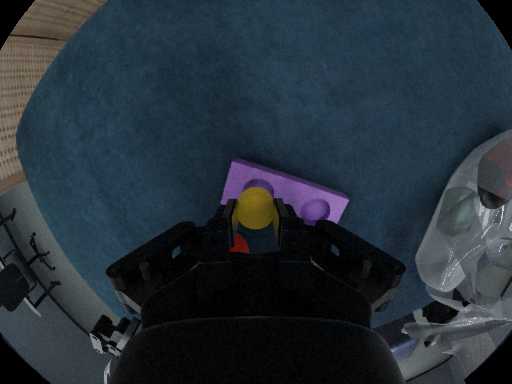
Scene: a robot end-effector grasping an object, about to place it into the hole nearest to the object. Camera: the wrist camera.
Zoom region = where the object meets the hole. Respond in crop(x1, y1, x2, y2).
crop(200, 160, 300, 260)
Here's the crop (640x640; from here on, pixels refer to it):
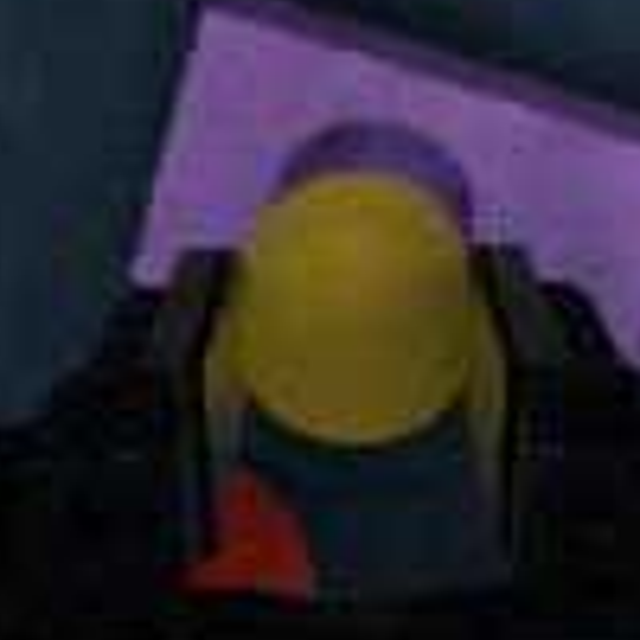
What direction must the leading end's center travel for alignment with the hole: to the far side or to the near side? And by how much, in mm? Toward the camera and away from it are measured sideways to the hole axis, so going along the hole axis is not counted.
5 mm to the far side
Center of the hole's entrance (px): (371, 219)
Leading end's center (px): (356, 277)
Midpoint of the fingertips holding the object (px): (354, 339)
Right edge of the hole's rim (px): (475, 239)
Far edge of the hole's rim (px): (354, 312)
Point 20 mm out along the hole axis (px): (360, 277)
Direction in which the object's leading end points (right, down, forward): [0.01, -0.37, 0.93]
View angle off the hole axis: 24°
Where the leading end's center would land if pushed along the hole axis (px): (372, 191)
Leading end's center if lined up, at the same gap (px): (355, 309)
